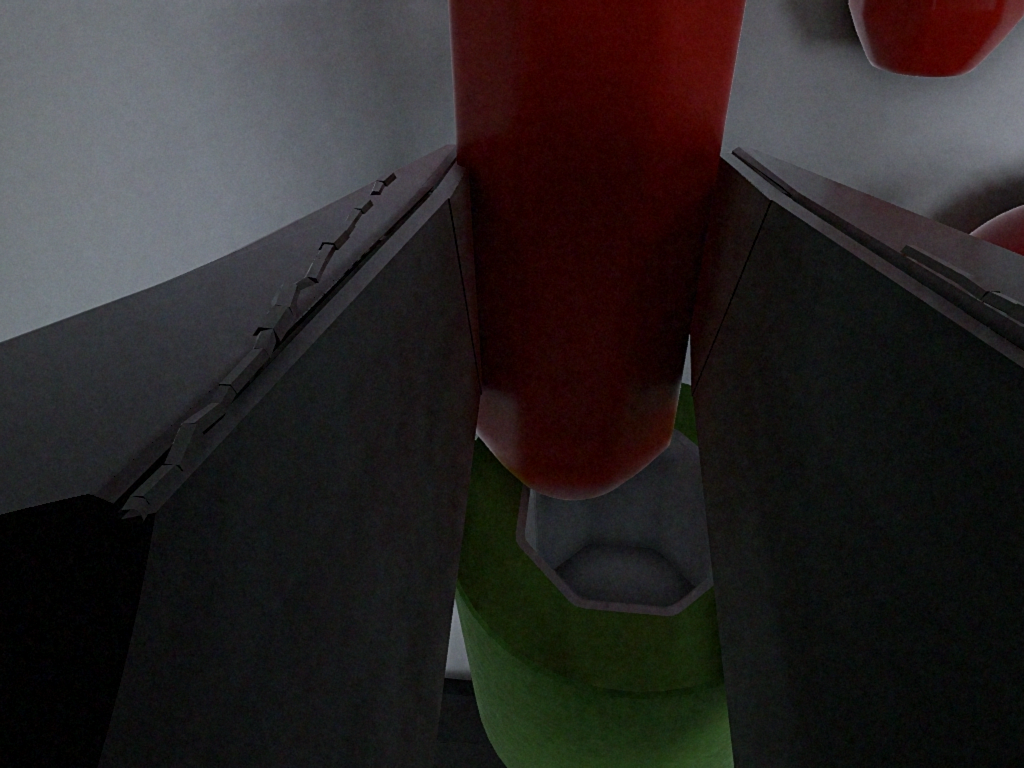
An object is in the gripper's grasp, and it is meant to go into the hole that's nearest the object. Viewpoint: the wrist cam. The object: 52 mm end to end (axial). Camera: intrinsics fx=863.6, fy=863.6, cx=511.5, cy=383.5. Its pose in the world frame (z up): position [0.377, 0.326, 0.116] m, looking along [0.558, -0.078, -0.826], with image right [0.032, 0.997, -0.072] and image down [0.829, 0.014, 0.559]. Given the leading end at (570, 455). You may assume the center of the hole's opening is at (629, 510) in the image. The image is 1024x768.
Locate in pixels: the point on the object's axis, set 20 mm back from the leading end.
(580, 280)

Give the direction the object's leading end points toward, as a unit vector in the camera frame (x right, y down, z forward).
[0.01, 0.73, 0.68]

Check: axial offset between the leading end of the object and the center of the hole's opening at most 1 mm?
Yes

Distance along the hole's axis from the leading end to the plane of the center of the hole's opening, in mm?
1 mm

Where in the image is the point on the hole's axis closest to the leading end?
(629, 507)

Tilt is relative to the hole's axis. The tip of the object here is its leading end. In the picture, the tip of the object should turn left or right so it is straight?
right

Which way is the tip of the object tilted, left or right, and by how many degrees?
Left, 2 degrees

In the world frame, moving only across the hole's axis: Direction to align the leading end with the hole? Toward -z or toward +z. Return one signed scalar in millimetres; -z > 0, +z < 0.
-5

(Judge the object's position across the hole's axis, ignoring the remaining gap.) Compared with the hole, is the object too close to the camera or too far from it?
Too far

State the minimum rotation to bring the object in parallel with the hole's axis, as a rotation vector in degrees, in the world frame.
[1, 6, 2]

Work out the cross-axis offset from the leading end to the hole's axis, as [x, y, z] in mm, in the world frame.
[1.4, 5.3, 5.3]

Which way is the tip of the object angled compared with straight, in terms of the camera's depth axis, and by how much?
Toward the camera, 6°

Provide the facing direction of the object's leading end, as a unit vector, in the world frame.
[0.99, -0.03, -0.15]

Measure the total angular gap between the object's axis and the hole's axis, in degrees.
6

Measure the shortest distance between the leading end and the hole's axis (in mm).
8
